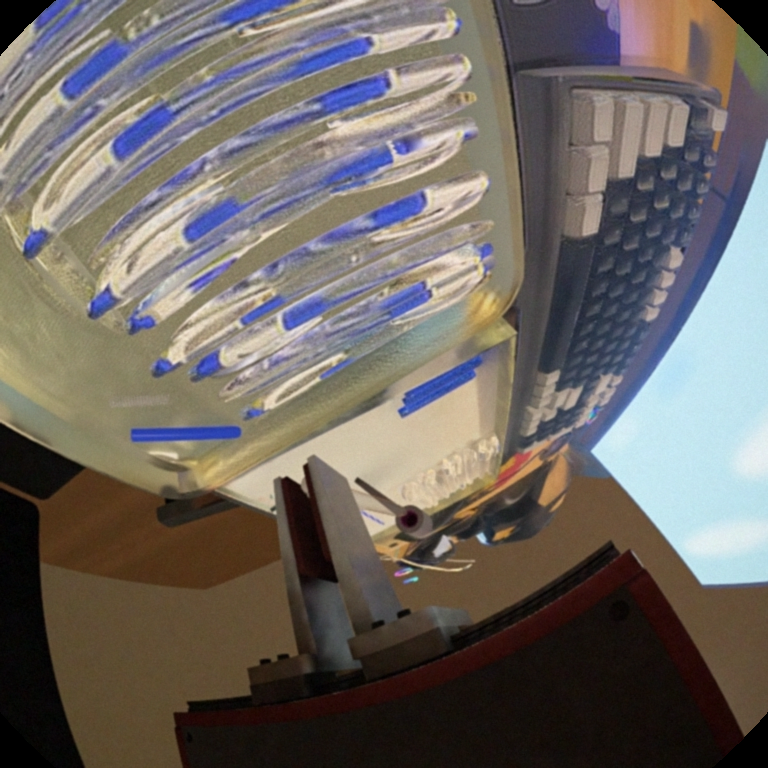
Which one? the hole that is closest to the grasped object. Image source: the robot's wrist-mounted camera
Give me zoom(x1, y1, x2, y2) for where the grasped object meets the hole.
zoom(360, 460, 460, 560)
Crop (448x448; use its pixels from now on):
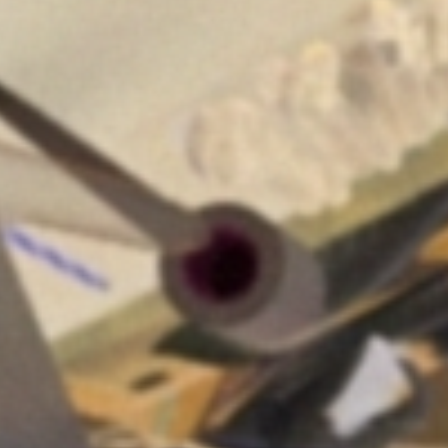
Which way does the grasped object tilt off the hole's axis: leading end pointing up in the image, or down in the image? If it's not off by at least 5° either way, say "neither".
neither
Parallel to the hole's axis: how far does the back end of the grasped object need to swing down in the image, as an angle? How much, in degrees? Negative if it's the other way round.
-3
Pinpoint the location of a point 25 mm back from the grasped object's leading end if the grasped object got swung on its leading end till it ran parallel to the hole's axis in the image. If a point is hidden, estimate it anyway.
(162, 212)
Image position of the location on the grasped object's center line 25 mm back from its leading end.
(151, 221)
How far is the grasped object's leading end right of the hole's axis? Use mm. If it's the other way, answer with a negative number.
-1.3
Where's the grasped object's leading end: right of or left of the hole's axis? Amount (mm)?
1.3 mm left
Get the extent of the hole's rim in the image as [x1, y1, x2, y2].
[186, 230, 254, 299]
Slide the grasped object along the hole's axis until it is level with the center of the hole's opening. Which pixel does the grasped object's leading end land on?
(212, 241)
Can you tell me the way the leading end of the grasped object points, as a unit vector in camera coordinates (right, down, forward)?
[0.36, 0.42, 0.84]
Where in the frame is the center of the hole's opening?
(220, 264)
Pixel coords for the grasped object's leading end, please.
(202, 235)
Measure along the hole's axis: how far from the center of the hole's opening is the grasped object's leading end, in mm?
Unclear from nearly end-on: probably 0 to 15 mm. A look from the side would settle it.
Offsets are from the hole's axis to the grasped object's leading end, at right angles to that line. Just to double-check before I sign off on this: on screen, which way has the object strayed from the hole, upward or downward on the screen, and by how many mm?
Upward, 4.1 mm
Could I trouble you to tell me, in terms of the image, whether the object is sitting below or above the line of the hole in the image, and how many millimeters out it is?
Above, 4.1 mm
